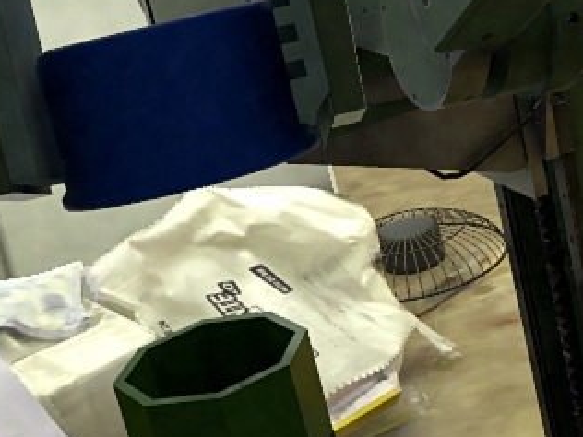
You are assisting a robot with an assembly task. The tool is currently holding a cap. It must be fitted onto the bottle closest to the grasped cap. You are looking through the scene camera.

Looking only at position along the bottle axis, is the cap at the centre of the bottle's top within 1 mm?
No
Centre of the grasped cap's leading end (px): (193, 174)

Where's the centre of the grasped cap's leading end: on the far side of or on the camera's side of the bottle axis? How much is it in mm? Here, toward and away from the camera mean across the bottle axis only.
2 mm to the camera's side

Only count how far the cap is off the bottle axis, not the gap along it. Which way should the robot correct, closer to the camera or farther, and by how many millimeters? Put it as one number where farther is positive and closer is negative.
+2 mm
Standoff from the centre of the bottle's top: 24 mm
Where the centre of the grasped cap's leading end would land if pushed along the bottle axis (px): (242, 353)

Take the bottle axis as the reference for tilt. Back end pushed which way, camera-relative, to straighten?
Toward the camera.

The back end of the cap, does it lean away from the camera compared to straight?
Yes
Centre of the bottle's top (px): (210, 355)
